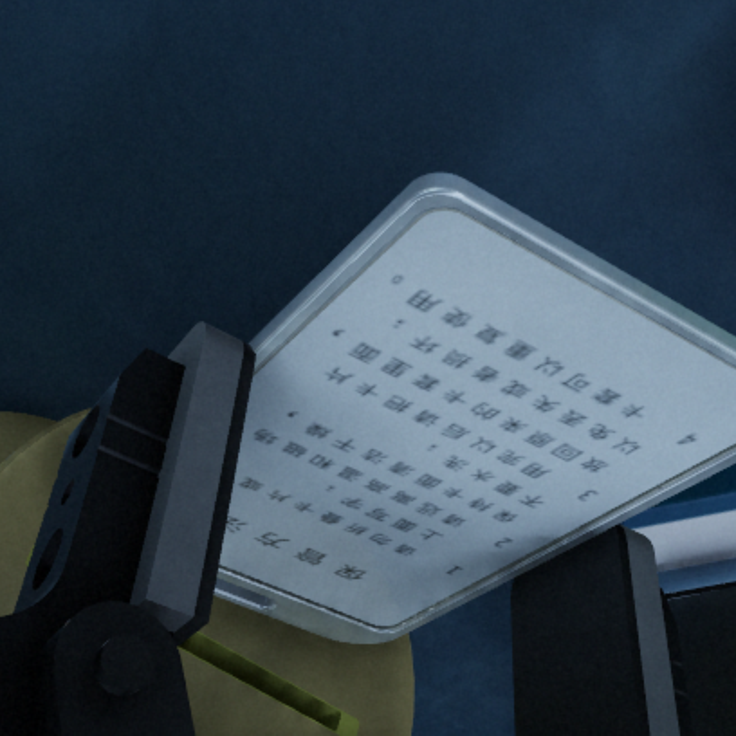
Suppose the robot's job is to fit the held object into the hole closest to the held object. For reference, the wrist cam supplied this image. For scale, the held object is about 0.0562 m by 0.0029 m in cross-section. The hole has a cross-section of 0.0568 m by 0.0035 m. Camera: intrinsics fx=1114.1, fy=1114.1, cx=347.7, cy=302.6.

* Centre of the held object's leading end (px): [224, 591]
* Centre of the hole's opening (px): [202, 647]
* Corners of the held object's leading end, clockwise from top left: [96, 533], [344, 629], [342, 645], [91, 550]
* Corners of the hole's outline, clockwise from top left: [56, 555], [341, 712], [336, 732], [47, 575]
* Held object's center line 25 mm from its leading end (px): [304, 536]
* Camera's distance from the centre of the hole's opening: 19.2 cm
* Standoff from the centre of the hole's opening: 8 mm
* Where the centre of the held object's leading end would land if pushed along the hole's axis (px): [201, 602]
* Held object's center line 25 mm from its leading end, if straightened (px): [308, 550]

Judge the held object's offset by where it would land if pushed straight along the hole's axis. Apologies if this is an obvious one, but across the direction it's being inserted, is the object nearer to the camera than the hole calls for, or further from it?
further

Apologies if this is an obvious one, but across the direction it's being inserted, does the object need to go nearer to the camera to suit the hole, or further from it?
nearer

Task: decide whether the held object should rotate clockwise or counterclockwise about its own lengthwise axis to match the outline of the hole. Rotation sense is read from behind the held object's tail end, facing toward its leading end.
Clockwise

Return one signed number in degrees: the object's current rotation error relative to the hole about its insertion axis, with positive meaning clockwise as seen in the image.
-7

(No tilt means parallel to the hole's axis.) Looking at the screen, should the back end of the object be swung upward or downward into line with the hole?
downward
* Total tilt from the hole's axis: 5°
